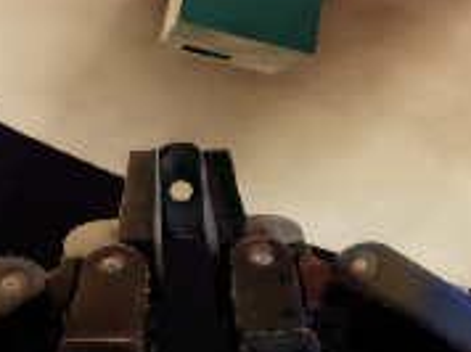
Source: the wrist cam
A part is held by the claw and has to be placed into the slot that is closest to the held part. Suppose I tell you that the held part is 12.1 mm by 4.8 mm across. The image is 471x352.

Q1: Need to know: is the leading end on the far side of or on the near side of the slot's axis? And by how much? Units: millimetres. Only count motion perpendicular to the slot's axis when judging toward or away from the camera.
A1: Unclear from this view: somewhere between 0.0 mm and 13.0 mm to the far side. A closer look or another angle would help.
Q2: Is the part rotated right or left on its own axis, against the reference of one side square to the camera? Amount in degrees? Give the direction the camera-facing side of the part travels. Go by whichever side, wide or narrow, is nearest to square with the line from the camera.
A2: Hard to tell from this view: probably between 26 deg left and 2 deg right. A closer look or another angle would help.
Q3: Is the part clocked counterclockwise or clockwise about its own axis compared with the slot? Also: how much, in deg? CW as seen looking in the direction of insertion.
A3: Hard to tell from this view: somewhere between 1 deg clockwise and 27 deg counterclockwise. I'd look again from closer, or from another side.
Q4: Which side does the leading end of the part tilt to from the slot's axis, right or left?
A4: left
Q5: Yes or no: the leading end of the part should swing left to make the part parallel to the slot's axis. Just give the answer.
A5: no
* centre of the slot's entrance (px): (206, 53)
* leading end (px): (179, 143)
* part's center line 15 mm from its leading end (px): (181, 198)
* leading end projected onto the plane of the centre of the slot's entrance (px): (198, 53)
